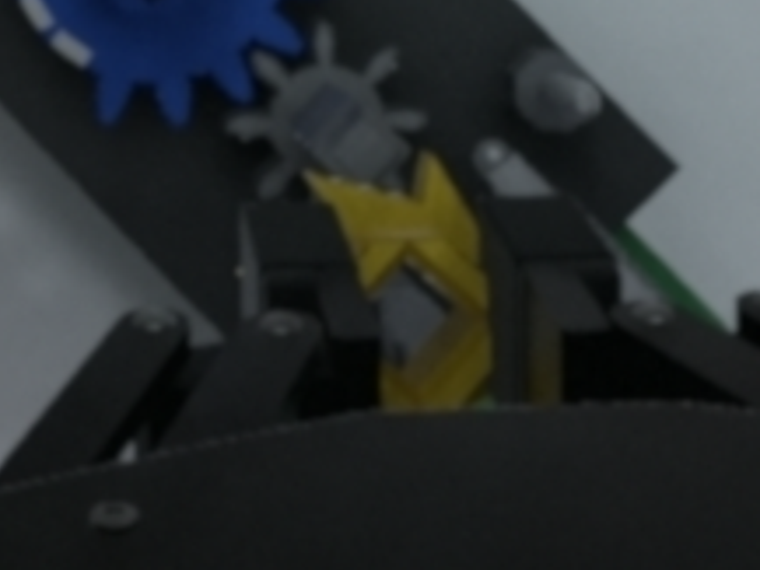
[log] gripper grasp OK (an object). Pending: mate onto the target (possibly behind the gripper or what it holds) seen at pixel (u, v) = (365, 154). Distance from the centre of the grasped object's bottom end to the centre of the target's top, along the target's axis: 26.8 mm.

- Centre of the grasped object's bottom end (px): (392, 306)
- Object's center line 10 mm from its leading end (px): (408, 319)
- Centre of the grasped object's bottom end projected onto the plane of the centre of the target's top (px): (355, 262)

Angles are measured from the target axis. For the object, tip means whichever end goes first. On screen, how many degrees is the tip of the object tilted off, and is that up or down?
4°, down

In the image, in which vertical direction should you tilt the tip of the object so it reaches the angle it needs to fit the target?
Up

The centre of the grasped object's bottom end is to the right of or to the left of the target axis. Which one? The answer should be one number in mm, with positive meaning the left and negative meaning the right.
1.3

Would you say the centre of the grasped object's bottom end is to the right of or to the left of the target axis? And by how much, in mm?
Left, 1.3 mm

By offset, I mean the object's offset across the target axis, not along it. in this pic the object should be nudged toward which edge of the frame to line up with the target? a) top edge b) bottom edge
a

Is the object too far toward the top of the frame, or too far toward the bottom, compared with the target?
Too far toward the bottom
